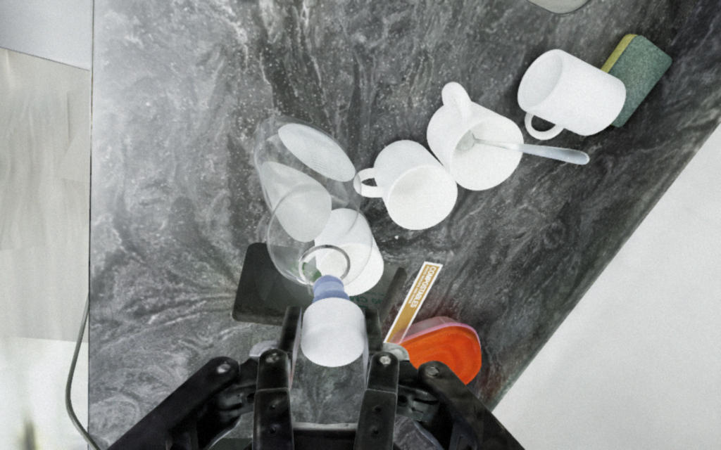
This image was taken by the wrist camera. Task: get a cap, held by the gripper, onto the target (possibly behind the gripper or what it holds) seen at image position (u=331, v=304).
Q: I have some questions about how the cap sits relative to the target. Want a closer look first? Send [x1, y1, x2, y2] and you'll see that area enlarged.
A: [270, 260, 370, 360]
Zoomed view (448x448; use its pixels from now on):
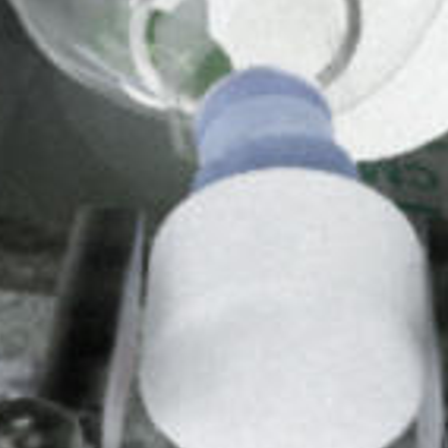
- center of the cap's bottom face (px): (286, 268)
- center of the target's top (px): (276, 200)
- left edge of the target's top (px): (189, 215)
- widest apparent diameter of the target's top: 171 px
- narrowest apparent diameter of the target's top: 125 px
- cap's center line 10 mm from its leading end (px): (285, 334)
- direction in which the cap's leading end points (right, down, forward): [-0.04, -0.53, 0.85]
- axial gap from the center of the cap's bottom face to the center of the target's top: 9 mm
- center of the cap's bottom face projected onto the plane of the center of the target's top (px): (278, 214)

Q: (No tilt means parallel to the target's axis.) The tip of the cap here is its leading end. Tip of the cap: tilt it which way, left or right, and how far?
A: 8° to the left

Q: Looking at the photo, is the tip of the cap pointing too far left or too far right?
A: It's pointing too far right.

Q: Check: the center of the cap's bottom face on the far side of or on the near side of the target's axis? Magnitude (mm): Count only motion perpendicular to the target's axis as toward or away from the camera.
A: 2 mm to the far side

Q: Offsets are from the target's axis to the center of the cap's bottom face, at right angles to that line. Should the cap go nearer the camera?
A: Yes
